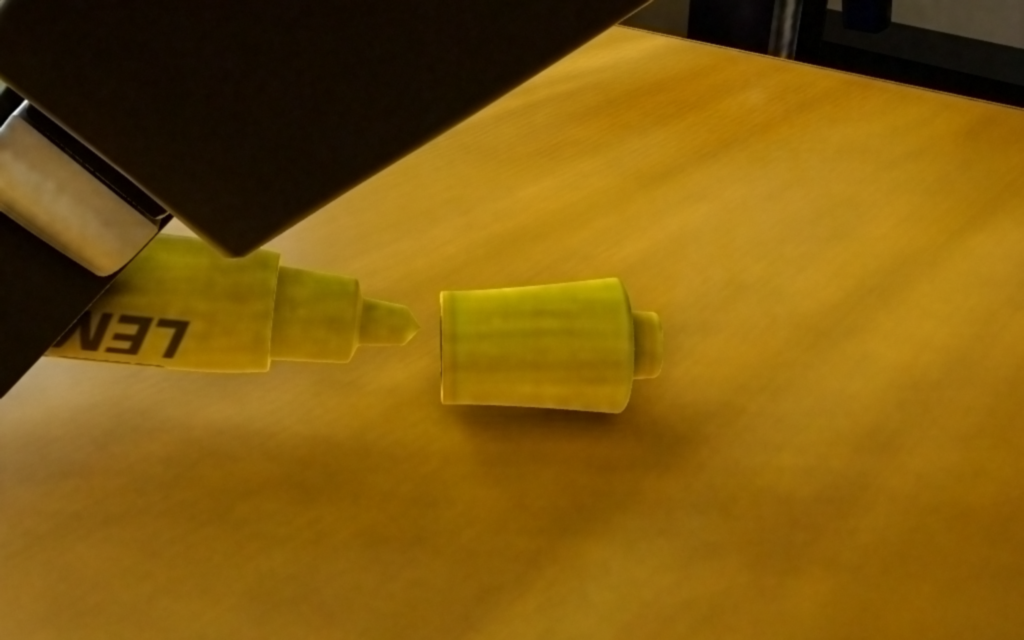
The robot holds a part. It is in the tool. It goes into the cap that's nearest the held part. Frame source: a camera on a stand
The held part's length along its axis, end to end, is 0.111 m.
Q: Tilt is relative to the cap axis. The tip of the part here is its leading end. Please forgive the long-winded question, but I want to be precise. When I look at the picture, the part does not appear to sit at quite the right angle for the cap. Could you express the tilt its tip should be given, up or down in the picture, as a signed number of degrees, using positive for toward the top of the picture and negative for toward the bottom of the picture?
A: +7°
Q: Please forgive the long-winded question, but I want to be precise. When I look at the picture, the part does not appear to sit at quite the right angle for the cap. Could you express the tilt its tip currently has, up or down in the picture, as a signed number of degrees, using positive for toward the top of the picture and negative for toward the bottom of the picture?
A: -7°
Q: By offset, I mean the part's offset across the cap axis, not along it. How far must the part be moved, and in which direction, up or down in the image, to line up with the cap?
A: 2.7 mm down
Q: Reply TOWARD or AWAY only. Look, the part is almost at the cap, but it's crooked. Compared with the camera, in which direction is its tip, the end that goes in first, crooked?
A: AWAY
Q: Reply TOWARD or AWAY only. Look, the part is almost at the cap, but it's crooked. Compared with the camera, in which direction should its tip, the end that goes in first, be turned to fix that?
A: TOWARD
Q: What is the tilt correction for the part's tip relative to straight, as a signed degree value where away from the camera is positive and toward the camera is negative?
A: -6°
